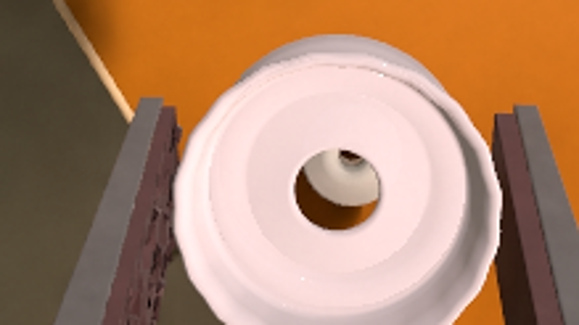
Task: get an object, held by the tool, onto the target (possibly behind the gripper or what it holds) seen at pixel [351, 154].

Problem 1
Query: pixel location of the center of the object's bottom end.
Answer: (337, 159)
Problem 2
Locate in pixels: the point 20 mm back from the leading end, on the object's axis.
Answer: (336, 205)
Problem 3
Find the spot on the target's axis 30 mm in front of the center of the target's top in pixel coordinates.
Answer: (351, 179)
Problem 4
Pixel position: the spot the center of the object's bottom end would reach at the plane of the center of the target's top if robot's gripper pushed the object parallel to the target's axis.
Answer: (338, 154)
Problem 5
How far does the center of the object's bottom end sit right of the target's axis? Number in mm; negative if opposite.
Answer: -2
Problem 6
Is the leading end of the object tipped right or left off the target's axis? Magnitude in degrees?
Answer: 0.0°
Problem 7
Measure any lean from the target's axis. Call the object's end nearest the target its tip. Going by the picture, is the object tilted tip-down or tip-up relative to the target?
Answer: tip-up
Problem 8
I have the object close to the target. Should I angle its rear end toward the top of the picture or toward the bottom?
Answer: Top
